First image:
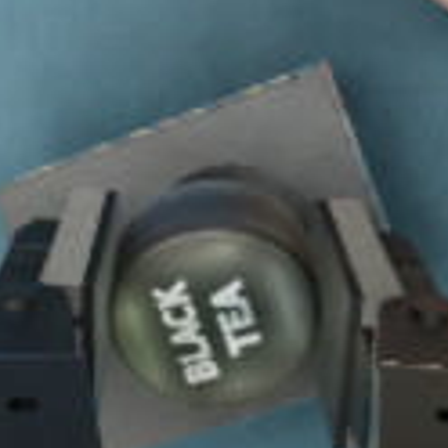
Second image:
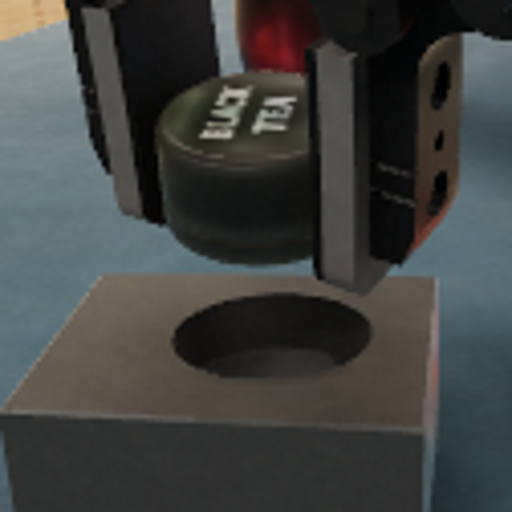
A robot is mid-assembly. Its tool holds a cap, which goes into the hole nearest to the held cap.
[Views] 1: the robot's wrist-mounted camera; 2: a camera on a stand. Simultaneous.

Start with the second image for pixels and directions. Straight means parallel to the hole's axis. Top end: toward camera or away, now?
toward
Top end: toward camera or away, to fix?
away
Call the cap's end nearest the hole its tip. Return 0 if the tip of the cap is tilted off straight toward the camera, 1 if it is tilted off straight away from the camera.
1
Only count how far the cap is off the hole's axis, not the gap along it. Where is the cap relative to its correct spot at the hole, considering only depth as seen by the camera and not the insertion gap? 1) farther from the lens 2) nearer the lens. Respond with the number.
1
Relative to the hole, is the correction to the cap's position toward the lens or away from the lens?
Toward the lens
